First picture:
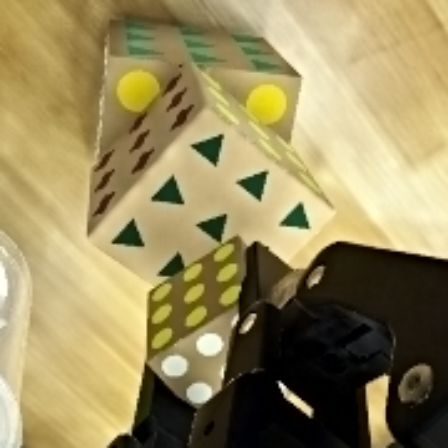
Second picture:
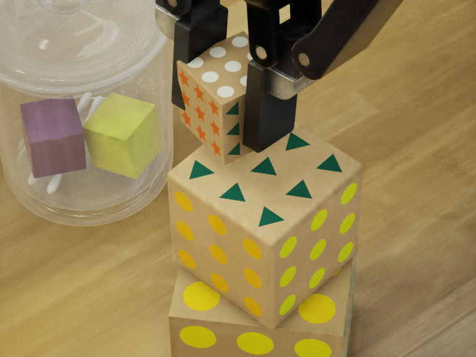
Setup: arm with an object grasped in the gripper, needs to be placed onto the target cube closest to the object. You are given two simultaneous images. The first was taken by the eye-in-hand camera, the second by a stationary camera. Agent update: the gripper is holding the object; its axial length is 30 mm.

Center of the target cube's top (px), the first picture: [214, 227]
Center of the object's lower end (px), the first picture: [223, 300]
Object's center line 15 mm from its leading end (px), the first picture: [228, 334]
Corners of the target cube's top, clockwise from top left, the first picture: [207, 104], [338, 213], [220, 334], [84, 241]
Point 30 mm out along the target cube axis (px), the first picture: [230, 280]
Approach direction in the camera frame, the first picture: [-0.15, -0.35, 0.92]
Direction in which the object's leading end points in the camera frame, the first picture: [-0.08, -0.37, 0.93]
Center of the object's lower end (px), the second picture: [235, 127]
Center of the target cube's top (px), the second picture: [265, 167]
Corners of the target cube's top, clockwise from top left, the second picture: [165, 172], [259, 96], [364, 163], [271, 244]
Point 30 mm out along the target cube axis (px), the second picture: [265, 112]
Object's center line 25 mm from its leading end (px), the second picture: [233, 76]
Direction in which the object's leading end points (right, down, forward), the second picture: [0.03, 0.71, 0.70]
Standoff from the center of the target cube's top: 2.2 cm
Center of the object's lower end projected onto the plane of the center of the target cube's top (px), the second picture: [235, 166]
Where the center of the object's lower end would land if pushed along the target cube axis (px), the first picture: [212, 260]

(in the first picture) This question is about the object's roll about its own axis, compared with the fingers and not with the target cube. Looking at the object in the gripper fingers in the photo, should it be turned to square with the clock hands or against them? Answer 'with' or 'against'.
against

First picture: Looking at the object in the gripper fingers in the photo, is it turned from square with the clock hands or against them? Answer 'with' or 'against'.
with

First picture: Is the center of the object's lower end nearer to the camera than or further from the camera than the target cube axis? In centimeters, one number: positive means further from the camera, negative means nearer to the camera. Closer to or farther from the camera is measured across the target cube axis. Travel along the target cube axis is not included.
1.1

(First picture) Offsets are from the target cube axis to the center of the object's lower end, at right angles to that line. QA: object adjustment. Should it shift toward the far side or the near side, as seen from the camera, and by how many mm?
Near side, 11 mm

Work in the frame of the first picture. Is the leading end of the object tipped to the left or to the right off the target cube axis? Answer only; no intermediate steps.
Right

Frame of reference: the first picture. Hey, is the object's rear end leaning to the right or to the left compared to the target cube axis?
Left

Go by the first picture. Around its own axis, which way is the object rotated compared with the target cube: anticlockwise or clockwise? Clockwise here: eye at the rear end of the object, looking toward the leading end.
Clockwise

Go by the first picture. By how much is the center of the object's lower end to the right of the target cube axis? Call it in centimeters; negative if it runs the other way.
-0.3

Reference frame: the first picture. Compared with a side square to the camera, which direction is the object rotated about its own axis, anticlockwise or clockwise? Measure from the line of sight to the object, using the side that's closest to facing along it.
Anticlockwise

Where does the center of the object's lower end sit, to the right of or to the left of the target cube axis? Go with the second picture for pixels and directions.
Left

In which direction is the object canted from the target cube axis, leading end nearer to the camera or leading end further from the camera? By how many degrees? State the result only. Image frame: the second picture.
Nearer, 4°

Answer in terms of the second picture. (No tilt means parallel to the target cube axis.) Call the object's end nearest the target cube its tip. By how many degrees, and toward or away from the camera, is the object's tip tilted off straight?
4 degrees, toward the camera.
